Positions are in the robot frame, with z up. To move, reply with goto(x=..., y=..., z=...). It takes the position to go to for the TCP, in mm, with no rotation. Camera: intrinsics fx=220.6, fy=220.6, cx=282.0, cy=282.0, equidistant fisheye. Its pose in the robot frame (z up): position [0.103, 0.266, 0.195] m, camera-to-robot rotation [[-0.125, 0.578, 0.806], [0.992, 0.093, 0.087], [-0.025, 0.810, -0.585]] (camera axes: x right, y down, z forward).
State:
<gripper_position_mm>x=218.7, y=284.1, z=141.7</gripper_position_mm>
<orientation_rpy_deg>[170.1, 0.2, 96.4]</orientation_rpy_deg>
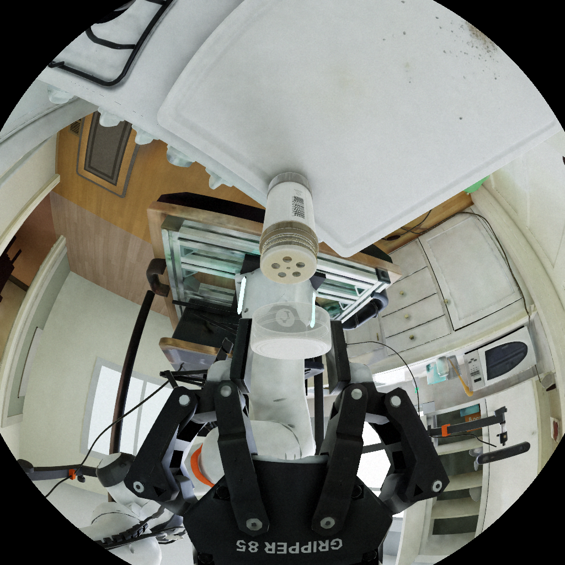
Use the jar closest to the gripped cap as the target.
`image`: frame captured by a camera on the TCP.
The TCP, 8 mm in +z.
goto(x=218.7, y=284.1, z=149.7)
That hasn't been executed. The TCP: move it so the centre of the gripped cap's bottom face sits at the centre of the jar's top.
goto(x=223.6, y=283.0, z=100.4)
